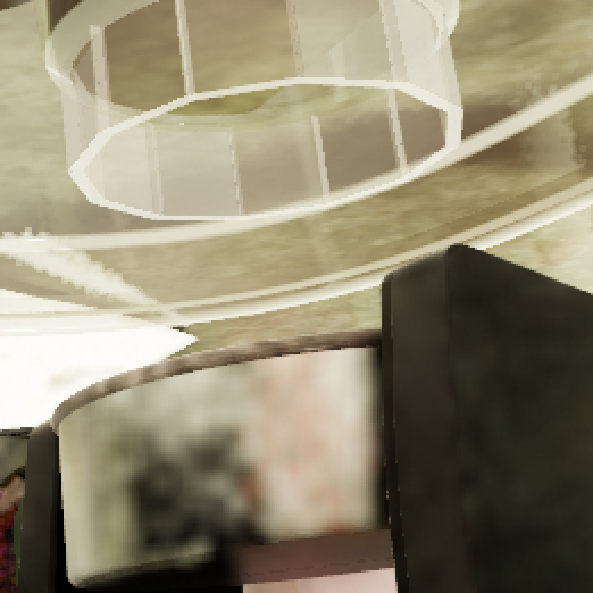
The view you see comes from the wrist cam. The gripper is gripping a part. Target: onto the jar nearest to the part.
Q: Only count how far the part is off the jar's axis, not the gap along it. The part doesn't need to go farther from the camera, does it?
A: Yes, it does.

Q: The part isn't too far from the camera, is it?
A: No, it isn't.

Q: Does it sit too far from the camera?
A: No.
